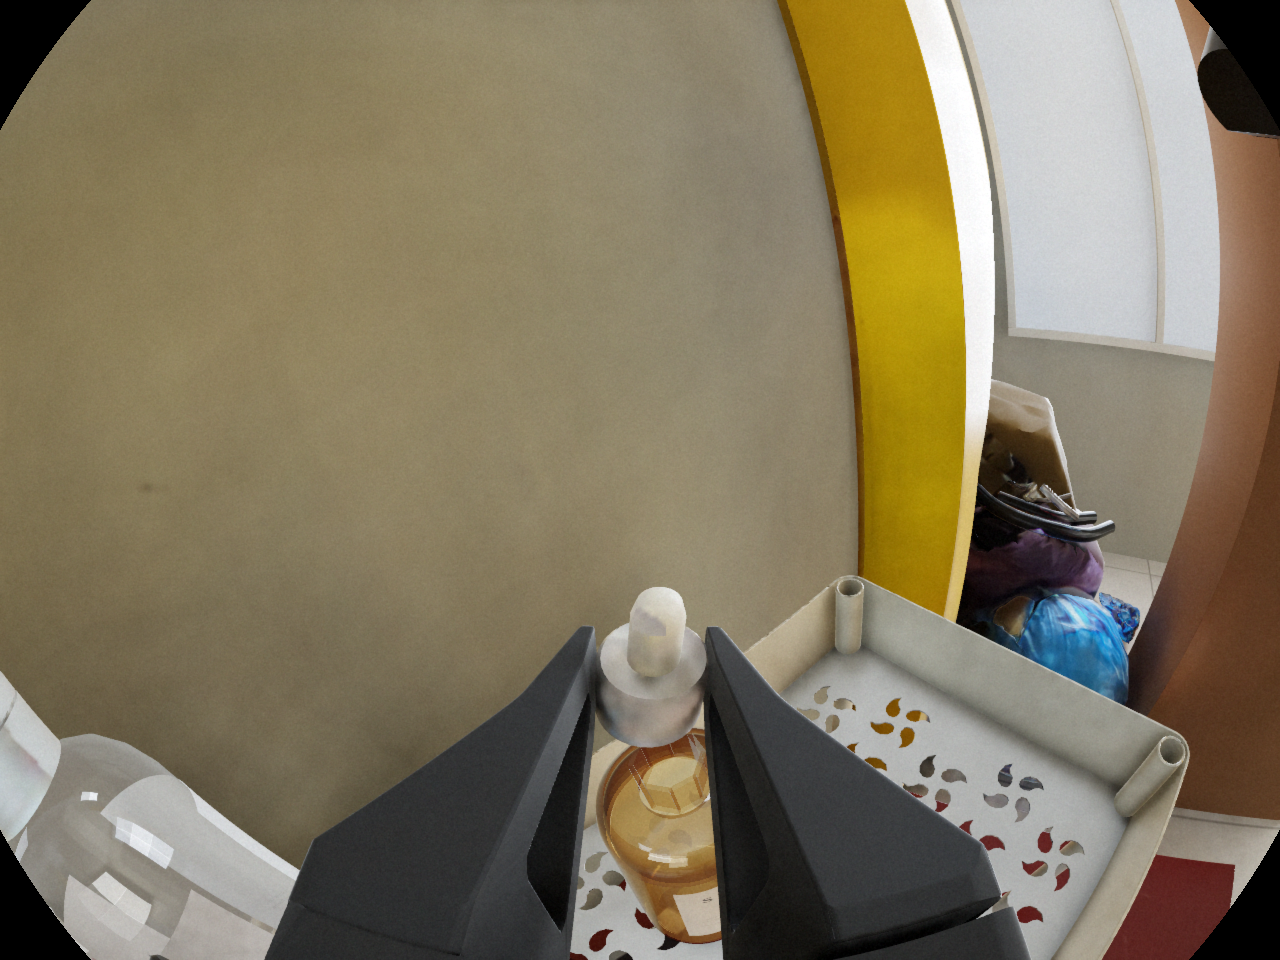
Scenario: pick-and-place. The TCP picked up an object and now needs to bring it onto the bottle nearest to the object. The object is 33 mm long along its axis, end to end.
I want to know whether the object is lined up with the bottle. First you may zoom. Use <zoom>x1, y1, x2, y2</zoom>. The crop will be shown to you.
<zoom>480, 540, 760, 820</zoom>
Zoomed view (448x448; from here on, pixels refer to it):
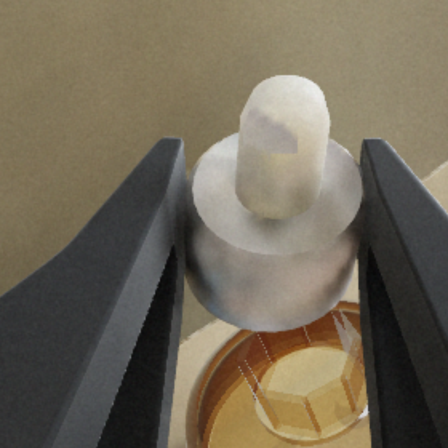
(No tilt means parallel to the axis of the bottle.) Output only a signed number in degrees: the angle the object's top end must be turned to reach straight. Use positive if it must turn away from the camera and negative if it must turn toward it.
8
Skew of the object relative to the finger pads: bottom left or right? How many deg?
0°
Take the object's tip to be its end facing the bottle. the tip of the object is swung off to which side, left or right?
left
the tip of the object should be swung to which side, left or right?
right
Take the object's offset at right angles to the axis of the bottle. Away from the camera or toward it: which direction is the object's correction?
Toward the camera.
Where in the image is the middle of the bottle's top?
(298,349)
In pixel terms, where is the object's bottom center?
(269,259)
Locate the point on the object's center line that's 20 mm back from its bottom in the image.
(269,172)
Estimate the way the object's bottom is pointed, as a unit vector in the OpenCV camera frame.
[0.01, 0.86, 0.52]
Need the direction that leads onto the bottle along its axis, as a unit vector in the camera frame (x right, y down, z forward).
[0.22, 0.88, 0.42]
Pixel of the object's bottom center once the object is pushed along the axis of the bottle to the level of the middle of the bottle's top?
(295,329)
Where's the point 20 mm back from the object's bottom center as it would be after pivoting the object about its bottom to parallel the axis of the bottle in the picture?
(235,164)
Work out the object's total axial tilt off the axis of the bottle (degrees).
13
